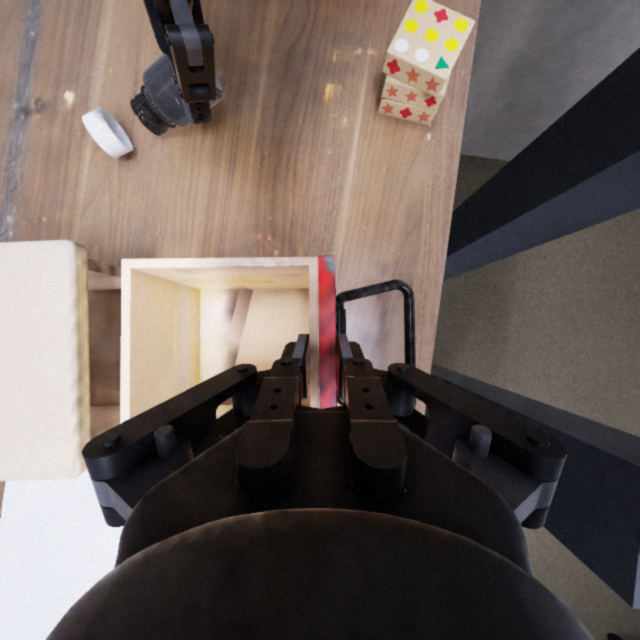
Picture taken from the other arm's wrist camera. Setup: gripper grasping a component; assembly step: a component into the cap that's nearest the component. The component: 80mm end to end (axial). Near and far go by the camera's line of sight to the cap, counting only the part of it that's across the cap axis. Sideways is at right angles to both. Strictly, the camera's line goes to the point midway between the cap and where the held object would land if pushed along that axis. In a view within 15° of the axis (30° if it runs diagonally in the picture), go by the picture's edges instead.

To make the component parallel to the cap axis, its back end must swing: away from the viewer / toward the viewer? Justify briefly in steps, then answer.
If it were straight, the component would be seen about 79° from end-on
It's seen about 64° from end-on
Its back end leans 79 - 64 = 15° toward the viewer, so its leading end points away from the viewer
Answer: away
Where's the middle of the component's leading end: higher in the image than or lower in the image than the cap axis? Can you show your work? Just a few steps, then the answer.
Leading end at (146, 118), cap at (117, 129)
Gap along the axis ≈ 29.6 mm
Pushed straight in, it lands at (120, 131)
Its miss has a component of 3.1 px toward the bottom of the picture
Scale that way ≈ 1.46 px/mm
Offset = 3.1 / 1.46 = 2.1 mm
Answer: lower
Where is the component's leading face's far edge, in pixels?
(152, 114)
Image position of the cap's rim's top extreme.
(101, 108)
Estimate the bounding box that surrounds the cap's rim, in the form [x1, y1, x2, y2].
[100, 108, 132, 148]
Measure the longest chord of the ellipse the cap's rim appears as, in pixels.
50
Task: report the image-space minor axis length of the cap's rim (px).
9
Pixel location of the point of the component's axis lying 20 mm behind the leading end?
(160, 106)
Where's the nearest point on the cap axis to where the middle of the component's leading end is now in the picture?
(144, 116)
